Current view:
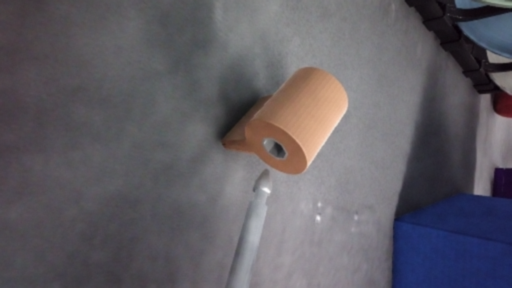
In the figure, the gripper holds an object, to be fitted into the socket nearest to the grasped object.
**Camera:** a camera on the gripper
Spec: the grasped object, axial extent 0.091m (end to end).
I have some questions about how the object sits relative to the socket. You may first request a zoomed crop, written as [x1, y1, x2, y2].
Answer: [180, 120, 310, 250]
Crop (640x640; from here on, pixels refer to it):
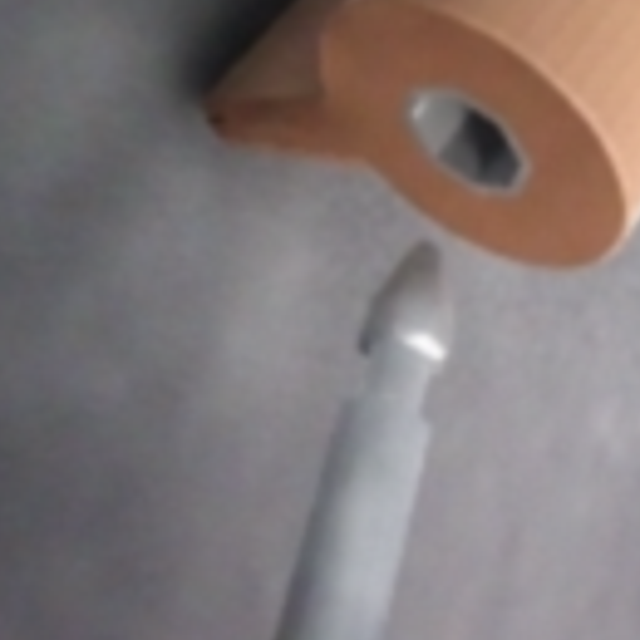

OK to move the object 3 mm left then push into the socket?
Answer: No. Tilt the object's rear end 17.6° left and 15.0° farther from the camera, pivoting on its leading end. Then make that move, and push it straight in.

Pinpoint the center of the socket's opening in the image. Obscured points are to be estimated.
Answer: (465, 142)

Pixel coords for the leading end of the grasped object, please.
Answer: (427, 249)

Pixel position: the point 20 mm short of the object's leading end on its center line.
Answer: (375, 451)

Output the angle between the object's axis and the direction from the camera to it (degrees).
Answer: 51.3

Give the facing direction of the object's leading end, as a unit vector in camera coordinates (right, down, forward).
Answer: [0.22, -0.70, 0.68]

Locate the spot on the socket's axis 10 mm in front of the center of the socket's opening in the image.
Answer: (401, 222)

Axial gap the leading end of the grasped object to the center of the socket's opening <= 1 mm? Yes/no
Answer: No

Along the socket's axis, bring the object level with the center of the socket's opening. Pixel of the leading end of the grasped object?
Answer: (490, 168)

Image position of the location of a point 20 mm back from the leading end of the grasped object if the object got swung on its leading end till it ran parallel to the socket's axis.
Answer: (286, 432)

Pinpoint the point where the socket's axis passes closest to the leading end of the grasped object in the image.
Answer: (401, 222)
